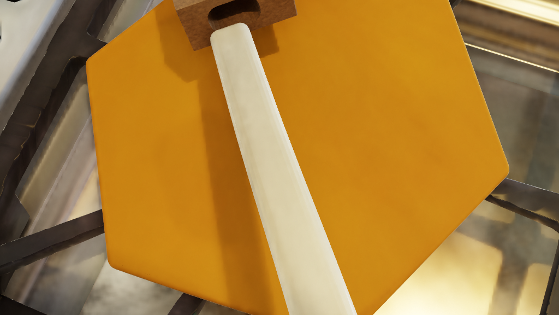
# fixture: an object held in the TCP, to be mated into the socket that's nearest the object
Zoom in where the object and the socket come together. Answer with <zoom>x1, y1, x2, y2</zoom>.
<zoom>140, 0, 310, 170</zoom>
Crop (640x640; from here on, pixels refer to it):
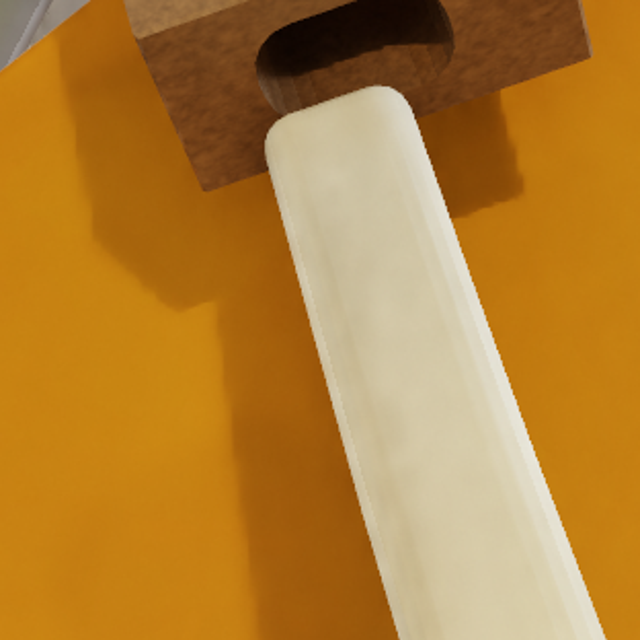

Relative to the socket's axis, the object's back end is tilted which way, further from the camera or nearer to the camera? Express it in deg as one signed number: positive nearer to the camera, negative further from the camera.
+10

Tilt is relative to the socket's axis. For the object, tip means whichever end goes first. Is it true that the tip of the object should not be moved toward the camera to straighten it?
No

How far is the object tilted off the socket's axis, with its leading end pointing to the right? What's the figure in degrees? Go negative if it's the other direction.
0

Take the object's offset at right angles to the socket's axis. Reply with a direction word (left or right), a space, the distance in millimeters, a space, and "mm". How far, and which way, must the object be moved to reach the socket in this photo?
right 4.1 mm

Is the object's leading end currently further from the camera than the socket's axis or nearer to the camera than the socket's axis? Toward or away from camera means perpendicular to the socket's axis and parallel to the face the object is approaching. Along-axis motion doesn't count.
Further

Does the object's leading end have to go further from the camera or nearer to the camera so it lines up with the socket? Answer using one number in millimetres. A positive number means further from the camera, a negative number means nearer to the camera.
-2.0
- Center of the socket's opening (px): (356, 55)
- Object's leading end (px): (334, 120)
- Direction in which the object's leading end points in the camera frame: [-0.23, -0.68, 0.69]
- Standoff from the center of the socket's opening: 5.5 mm
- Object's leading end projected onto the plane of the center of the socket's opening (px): (322, 83)
